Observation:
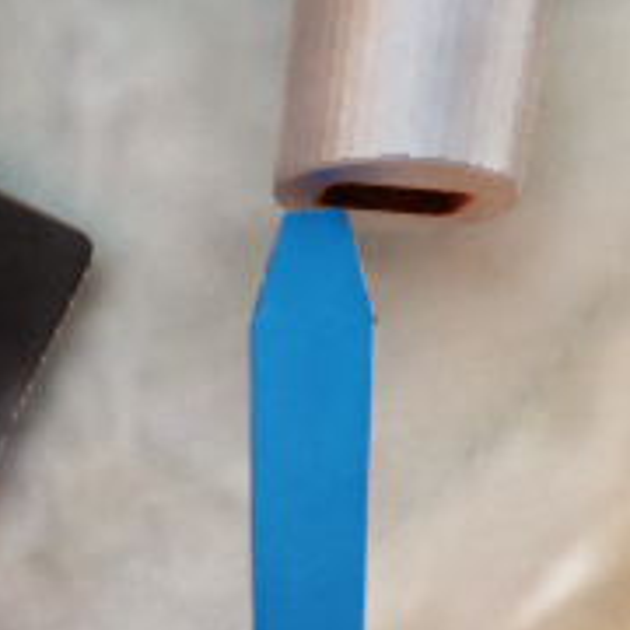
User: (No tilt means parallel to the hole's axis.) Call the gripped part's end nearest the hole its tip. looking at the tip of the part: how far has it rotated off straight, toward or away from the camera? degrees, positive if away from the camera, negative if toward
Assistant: +3°
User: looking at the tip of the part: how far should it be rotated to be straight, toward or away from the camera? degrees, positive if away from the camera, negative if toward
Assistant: -3°
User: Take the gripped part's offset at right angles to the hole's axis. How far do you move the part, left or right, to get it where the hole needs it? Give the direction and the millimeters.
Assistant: 9.8 mm right
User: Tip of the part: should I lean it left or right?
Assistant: Right.
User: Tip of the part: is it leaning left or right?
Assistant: Left.
